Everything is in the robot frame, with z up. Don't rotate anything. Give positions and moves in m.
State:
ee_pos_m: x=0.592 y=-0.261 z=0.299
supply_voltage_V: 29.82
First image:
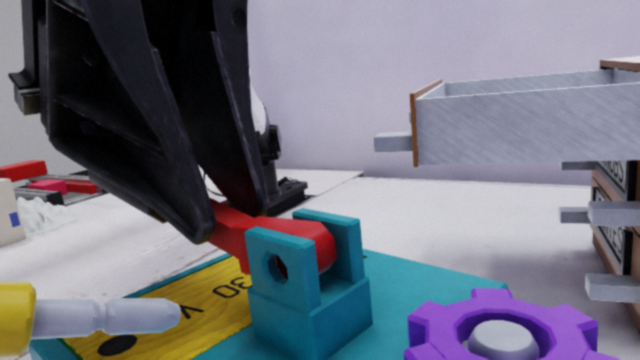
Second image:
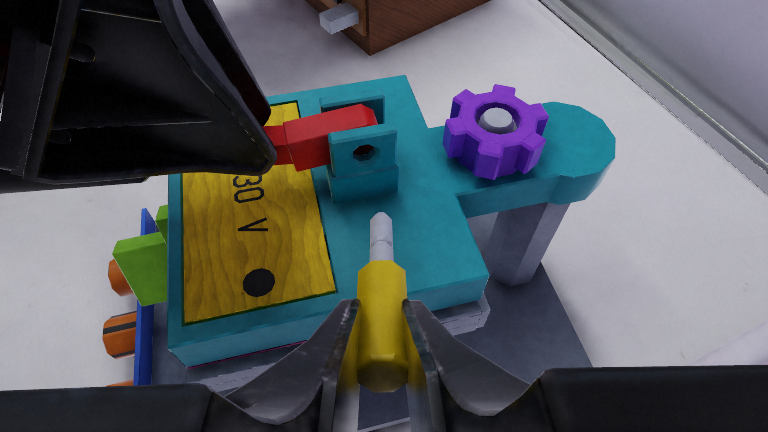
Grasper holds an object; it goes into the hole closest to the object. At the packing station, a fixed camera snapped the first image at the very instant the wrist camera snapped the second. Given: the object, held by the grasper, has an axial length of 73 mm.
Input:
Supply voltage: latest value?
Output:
29.82 V

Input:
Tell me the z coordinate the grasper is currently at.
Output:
0.299 m
